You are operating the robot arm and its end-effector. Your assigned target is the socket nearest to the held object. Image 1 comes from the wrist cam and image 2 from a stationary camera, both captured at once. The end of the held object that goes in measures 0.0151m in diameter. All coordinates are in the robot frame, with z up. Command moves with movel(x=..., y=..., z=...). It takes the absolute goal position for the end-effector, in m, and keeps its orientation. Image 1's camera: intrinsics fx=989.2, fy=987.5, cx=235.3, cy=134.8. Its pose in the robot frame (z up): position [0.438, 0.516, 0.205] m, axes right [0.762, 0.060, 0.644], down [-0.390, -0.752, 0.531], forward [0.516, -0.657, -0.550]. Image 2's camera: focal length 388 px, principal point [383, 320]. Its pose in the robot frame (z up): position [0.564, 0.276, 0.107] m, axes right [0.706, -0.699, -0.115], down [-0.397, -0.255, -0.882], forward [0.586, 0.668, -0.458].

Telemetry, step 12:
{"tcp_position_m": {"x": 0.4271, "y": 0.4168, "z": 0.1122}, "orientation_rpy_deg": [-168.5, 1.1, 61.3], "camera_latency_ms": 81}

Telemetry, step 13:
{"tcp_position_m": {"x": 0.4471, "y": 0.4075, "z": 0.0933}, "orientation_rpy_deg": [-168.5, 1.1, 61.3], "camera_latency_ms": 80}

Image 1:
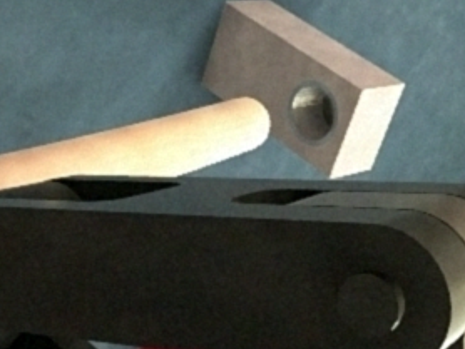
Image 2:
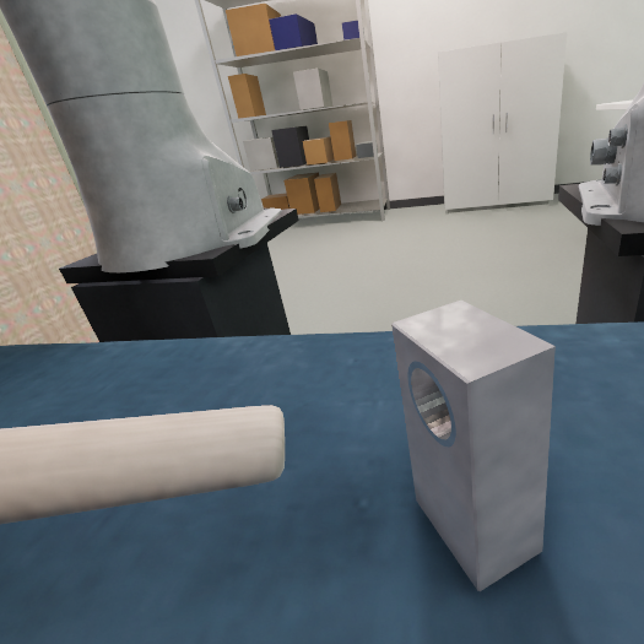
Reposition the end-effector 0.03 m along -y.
movel(x=0.4471, y=0.3775, z=0.0933)
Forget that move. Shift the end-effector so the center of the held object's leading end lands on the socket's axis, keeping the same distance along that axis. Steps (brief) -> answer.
Now at {"x": 0.4471, "y": 0.4075, "z": 0.0933}
Move by {"x": -0.0010, "y": -0.0030, "z": -0.0032}
x: 0.4471 - 0.0010 = 0.4461
y: 0.4075 - 0.0030 = 0.4045
z: 0.0933 - 0.0032 = 0.0901
Final answer: movel(x=0.4461, y=0.4045, z=0.0901)
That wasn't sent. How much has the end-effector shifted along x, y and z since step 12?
{"x": 0.0200, "y": -0.0093, "z": -0.0189}
